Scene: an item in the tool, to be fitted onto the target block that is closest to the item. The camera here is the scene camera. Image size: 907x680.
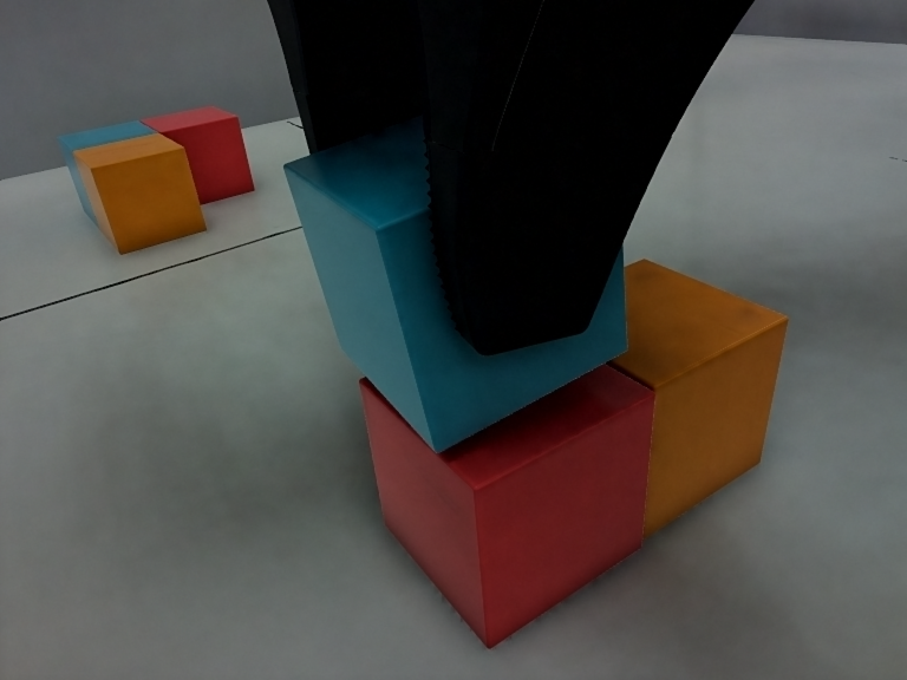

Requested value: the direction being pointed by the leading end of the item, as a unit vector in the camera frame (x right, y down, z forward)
[0.18, 0.82, 0.55]

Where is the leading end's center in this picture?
(475, 350)

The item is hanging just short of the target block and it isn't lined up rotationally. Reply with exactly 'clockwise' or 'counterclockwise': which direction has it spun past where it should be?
clockwise

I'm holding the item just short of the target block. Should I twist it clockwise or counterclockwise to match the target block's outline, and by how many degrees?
Counterclockwise, 4 degrees.

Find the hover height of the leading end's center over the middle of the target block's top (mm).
4.9

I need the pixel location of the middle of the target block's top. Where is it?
(500, 385)

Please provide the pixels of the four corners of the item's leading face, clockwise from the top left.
(340, 350), (503, 275), (629, 351), (436, 456)

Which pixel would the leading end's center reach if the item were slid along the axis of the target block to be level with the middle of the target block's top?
(477, 372)

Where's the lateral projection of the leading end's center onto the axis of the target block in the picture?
(499, 363)

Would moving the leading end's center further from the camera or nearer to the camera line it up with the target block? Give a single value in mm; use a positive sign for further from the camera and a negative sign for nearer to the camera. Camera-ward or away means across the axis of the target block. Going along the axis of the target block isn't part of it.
-4.9

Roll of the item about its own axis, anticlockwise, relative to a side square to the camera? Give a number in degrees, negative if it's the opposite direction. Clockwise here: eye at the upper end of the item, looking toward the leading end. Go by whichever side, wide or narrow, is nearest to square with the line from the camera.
+26

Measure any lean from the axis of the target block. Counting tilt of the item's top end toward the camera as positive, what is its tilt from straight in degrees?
3°

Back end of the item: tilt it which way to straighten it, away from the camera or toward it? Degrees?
Away from the camera, 3°
